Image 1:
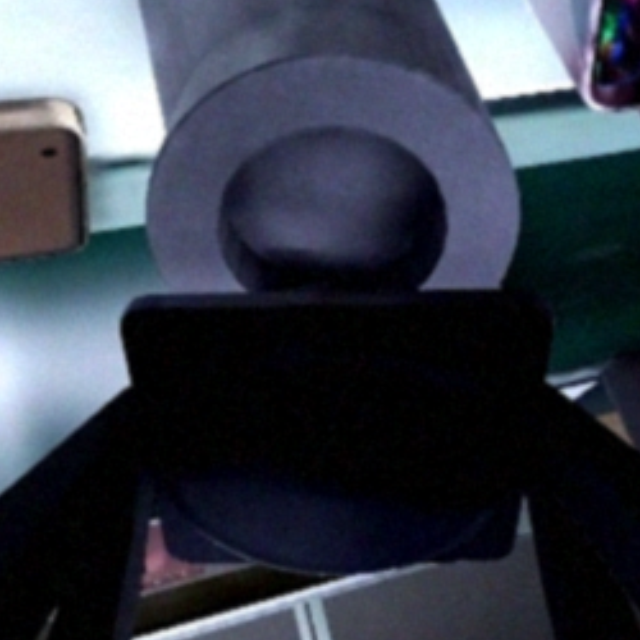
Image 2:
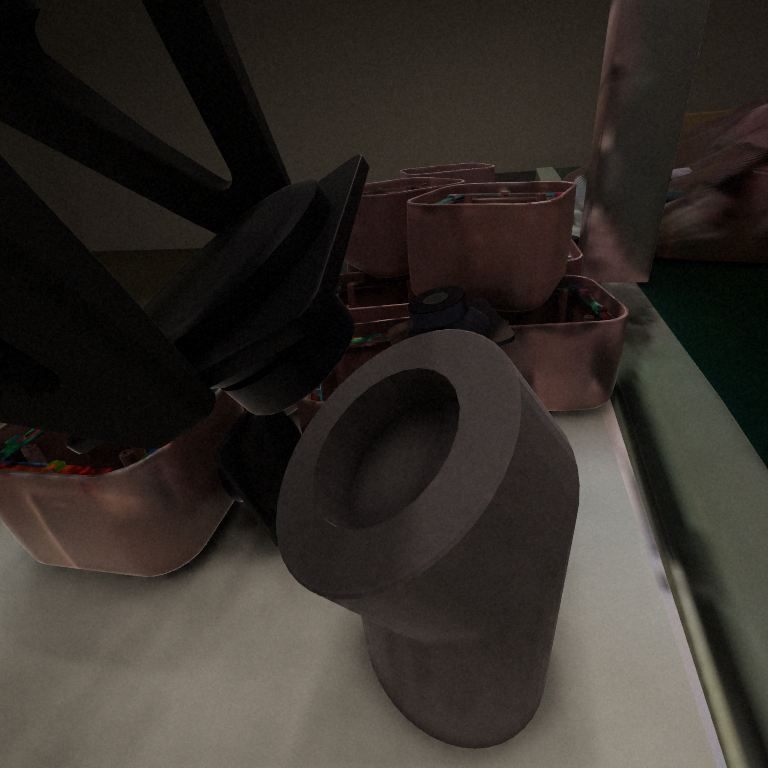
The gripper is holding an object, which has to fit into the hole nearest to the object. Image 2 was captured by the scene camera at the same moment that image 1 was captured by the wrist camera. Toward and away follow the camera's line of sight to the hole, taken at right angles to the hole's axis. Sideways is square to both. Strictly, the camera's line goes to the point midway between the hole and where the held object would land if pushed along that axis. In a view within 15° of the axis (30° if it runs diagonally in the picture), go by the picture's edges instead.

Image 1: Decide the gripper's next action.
Swing the object's back end 4° to the near side, pivoting on its leading end. Move the object 3 mm to the near side. Then push it straight in.
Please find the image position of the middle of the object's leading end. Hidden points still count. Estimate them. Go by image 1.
(334, 345)
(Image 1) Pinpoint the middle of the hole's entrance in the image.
(331, 230)
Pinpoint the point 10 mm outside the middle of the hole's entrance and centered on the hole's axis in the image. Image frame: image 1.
(332, 261)
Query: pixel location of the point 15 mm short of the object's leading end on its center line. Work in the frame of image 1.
(336, 421)
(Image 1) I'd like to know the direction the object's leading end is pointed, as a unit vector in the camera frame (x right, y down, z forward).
[0.02, -0.53, 0.85]
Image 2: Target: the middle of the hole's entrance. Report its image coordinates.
(379, 440)
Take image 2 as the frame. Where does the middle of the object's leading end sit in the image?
(300, 360)
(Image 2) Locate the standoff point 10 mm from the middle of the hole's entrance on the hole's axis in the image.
(352, 417)
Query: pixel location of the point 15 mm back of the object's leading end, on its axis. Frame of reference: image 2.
(245, 306)
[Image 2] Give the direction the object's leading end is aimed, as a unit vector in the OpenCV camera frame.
[0.55, 0.62, 0.56]
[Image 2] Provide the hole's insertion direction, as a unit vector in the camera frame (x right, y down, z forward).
[0.61, 0.59, 0.53]
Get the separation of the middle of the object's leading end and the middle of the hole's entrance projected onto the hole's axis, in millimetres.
29
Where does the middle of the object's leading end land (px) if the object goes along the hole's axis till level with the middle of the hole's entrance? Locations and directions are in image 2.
(389, 437)
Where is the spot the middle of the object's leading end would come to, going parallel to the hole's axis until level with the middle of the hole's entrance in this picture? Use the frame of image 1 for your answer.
(331, 243)
